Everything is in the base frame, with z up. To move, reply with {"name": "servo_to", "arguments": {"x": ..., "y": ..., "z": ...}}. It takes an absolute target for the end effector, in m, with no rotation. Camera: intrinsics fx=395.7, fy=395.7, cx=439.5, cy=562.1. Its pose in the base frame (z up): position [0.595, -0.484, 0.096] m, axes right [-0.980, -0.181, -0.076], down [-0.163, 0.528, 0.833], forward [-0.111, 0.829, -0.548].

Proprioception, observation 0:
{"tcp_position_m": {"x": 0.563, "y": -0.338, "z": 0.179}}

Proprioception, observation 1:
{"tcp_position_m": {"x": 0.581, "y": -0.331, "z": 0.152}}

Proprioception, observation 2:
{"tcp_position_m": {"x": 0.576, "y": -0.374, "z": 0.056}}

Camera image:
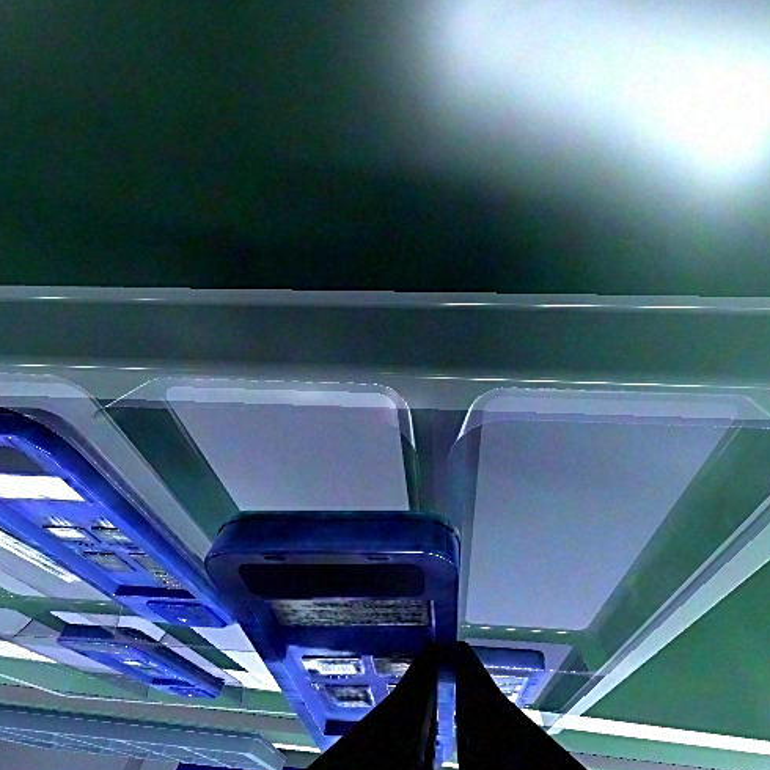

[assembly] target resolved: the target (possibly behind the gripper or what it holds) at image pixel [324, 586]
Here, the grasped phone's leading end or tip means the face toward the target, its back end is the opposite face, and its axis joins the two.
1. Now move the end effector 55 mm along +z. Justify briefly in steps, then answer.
Now at {"x": 0.576, "y": -0.374, "z": 0.056}
Move by {"x": 0.000, "y": 0.000, "z": 0.055}
x: 0.576 + 0.000 = 0.576
y: -0.374 + 0.000 = -0.374
z: 0.056 + 0.055 = 0.111
Answer: {"name": "servo_to", "arguments": {"x": 0.576, "y": -0.374, "z": 0.111}}

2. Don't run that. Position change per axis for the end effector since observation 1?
{"x": -0.005, "y": -0.043, "z": -0.096}
